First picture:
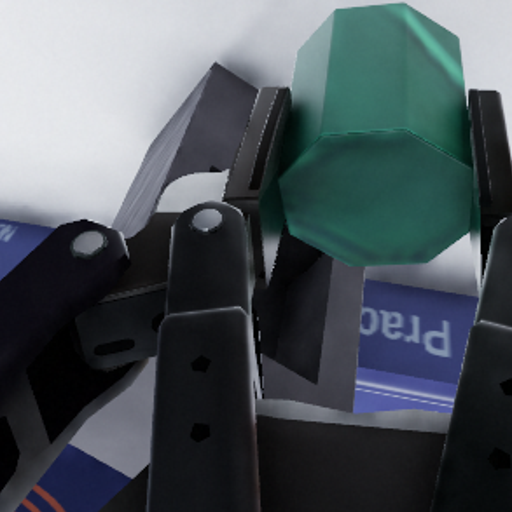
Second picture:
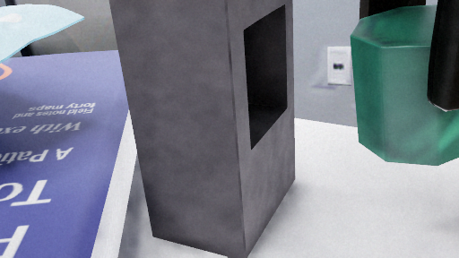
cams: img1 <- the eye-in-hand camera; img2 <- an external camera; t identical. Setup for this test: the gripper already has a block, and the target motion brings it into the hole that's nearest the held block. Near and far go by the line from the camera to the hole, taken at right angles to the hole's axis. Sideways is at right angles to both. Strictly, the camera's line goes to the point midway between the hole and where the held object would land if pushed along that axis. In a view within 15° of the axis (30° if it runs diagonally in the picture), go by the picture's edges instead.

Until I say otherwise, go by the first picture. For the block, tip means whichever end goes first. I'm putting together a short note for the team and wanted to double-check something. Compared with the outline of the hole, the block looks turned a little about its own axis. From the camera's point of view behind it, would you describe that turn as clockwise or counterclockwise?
Counterclockwise
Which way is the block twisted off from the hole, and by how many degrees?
Counterclockwise, 5.8°
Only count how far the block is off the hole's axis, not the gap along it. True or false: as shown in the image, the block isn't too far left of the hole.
False
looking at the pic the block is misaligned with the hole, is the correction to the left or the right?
to the right
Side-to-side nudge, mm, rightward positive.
3.2 mm
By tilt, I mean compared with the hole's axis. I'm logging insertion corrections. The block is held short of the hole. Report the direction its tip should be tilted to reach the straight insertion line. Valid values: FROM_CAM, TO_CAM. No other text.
TO_CAM
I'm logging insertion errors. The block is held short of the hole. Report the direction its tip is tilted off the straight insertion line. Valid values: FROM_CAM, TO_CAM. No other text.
FROM_CAM
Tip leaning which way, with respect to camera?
Away from the camera.
